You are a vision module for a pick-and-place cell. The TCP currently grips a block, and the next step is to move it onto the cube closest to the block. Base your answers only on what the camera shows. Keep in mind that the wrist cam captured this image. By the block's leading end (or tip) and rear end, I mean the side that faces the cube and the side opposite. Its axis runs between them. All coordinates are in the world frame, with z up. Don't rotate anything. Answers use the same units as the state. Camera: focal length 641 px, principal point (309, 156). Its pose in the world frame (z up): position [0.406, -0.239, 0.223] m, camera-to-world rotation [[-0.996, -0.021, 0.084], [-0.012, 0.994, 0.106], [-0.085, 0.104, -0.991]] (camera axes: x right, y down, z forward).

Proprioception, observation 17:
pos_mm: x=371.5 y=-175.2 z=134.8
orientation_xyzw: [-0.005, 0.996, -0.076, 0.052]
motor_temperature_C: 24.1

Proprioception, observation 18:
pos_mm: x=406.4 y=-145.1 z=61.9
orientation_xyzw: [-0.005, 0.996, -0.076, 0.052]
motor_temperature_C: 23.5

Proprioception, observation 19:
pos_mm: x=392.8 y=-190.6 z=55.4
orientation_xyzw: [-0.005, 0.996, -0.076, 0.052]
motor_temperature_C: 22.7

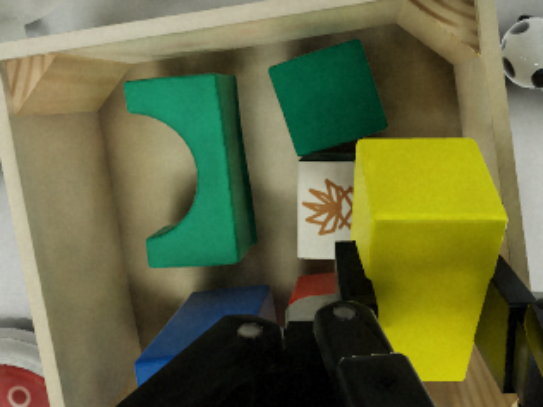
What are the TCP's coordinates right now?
x=392.8 y=-190.6 z=55.4
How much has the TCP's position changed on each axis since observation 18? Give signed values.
x=-13.6 y=-45.5 z=-6.5
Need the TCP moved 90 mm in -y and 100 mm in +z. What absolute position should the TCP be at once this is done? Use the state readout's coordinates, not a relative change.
x=392.8 y=-280.6 z=155.4
